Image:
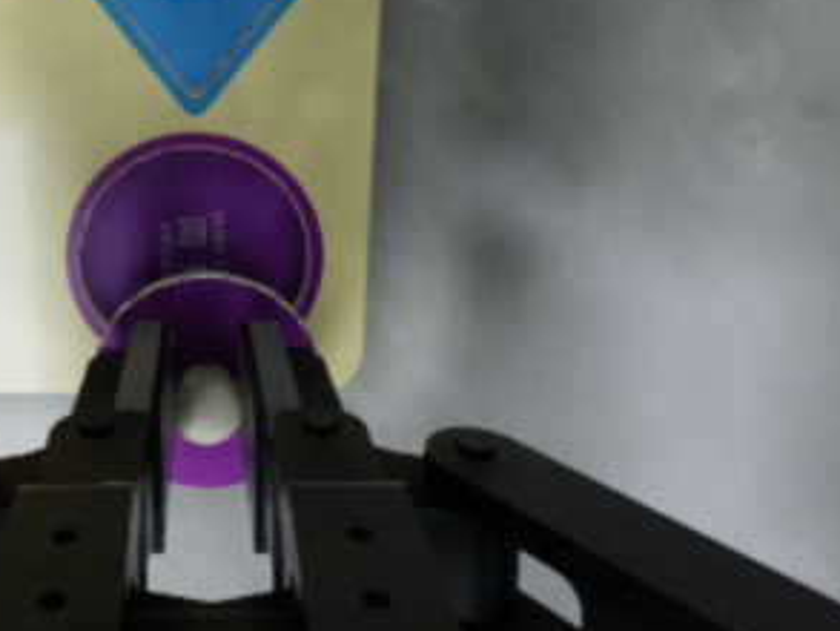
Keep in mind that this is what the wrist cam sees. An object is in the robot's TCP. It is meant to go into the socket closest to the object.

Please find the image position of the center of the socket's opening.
(194, 260)

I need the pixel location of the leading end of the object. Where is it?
(206, 378)

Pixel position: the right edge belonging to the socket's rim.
(309, 260)

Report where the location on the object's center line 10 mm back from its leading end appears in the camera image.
(206, 403)

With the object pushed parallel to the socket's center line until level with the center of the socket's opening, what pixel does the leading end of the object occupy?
(206, 363)

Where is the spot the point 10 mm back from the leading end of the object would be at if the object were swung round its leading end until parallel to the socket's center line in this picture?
(207, 402)

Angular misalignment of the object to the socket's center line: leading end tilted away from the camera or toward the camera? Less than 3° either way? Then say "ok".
ok

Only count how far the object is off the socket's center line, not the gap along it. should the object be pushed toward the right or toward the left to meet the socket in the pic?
toward the left

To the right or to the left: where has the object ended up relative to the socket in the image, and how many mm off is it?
To the right, 2.3 mm

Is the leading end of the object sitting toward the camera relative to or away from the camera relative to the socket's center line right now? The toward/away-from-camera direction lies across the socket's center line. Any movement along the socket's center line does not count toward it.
away

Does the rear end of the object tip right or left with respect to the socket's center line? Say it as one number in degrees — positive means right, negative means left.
-1

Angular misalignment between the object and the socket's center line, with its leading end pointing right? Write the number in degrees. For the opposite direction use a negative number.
1
